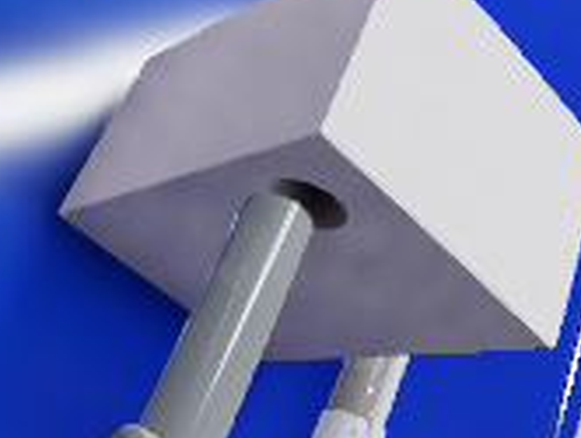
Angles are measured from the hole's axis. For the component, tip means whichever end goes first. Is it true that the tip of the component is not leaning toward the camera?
Yes
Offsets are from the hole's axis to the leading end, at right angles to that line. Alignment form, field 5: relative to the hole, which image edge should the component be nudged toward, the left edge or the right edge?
Right edge
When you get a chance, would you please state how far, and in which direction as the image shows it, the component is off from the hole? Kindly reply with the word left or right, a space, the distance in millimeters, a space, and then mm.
left 3.0 mm
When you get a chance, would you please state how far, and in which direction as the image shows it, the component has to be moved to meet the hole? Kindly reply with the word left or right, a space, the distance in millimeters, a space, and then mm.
right 3.0 mm
